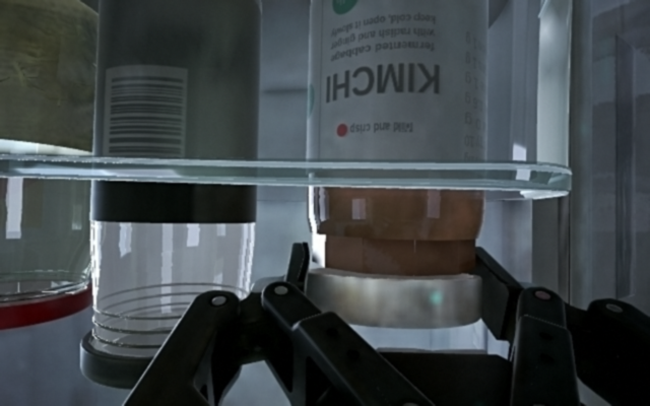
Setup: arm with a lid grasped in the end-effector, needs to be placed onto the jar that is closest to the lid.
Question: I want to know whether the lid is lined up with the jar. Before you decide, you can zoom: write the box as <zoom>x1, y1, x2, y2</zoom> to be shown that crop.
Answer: <zoom>230, 136, 500, 406</zoom>
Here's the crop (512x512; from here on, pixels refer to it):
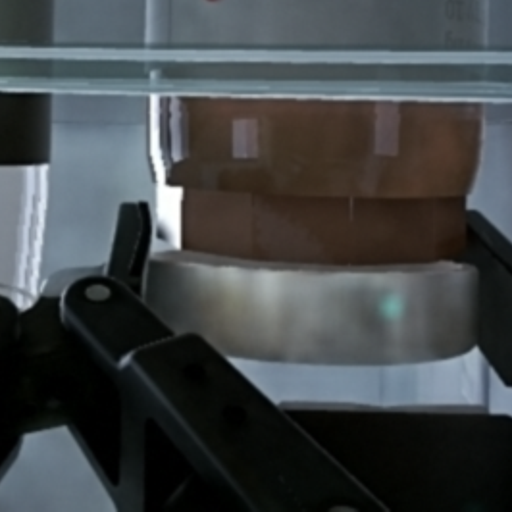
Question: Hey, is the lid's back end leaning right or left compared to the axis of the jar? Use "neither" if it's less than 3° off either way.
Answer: neither
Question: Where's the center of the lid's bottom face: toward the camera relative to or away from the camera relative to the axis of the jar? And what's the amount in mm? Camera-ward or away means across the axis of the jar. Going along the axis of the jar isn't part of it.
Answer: Hard to tell from this view: somewhere between 3.0 mm toward and 11.0 mm away. I'd look again from closer, or from another side.
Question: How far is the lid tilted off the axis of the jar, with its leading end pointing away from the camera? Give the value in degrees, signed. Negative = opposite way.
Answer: 5.3
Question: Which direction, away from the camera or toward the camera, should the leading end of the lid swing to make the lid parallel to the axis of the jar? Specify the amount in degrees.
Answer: 5.3° toward
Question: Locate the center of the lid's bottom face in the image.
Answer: (300, 258)
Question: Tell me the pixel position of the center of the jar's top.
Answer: (304, 239)
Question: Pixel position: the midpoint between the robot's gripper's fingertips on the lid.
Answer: (290, 230)
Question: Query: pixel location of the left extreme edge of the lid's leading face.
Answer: (141, 252)
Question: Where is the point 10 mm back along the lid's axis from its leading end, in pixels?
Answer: (300, 303)
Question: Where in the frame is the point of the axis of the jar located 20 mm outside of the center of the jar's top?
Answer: (303, 328)
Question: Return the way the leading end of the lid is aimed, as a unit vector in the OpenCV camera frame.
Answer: [0.03, -0.99, 0.12]
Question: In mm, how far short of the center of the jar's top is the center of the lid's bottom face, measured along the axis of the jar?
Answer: 4.2 mm
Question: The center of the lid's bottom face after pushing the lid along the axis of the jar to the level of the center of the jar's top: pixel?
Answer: (300, 239)
